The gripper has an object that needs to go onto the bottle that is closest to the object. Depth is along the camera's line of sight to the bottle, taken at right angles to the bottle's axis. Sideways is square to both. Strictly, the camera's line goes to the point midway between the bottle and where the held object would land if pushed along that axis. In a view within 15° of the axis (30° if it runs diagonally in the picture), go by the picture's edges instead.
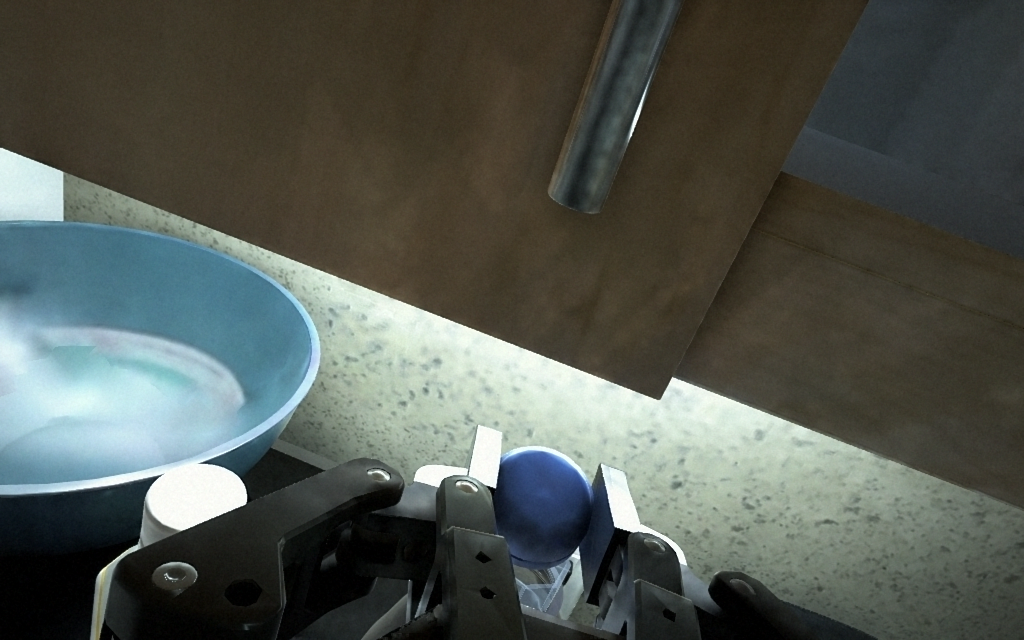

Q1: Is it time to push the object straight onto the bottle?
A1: No. Tilt the object's upper end 16° farther from the camera, pivoting on its lower end. Move the object 3.6 mm right. Then push it straight on.
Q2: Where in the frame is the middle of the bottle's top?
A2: [528, 551]
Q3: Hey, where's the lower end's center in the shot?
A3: [530, 515]
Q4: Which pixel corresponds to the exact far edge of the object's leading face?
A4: [550, 474]
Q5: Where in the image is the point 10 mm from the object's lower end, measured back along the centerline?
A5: [539, 497]
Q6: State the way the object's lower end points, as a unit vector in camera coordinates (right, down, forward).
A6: [-0.23, 0.71, 0.67]
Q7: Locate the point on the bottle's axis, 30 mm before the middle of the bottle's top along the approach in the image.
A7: [562, 477]
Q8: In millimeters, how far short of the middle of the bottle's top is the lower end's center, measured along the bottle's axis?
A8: 12.5 mm
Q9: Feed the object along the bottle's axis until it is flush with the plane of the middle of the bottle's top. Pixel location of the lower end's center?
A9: [517, 545]
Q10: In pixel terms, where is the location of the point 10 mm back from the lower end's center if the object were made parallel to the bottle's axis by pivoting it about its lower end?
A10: [542, 490]
